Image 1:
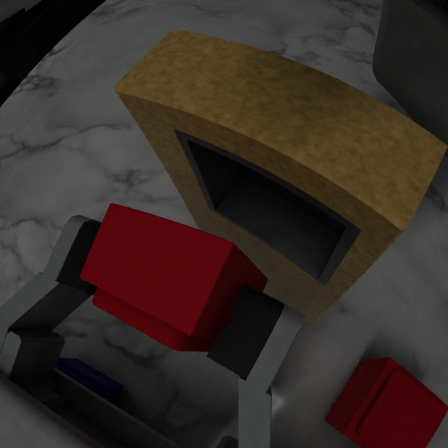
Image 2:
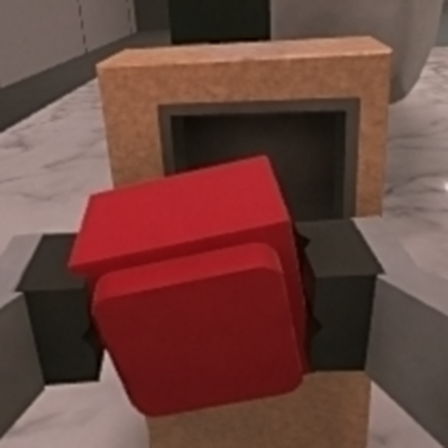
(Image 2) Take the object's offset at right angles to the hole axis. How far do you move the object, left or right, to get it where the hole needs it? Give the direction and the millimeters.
10.1 mm right
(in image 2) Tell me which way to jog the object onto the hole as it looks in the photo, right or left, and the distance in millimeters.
Right, 10.1 millimeters
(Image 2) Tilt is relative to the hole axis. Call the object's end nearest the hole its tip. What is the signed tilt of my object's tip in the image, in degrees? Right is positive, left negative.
-10.8°
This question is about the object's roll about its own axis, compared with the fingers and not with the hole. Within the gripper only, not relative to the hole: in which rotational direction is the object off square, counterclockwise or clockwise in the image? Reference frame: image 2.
Counterclockwise
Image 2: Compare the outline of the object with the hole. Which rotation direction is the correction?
Clockwise
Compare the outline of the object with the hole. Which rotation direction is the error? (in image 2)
Counterclockwise
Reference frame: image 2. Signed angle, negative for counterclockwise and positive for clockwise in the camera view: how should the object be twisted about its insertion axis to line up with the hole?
8.7°
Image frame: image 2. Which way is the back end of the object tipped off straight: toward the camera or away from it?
The back end is tipped away from the camera.
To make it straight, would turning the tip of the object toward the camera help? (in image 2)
No
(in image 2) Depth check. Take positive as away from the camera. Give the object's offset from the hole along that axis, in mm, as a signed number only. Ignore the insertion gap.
+6.8
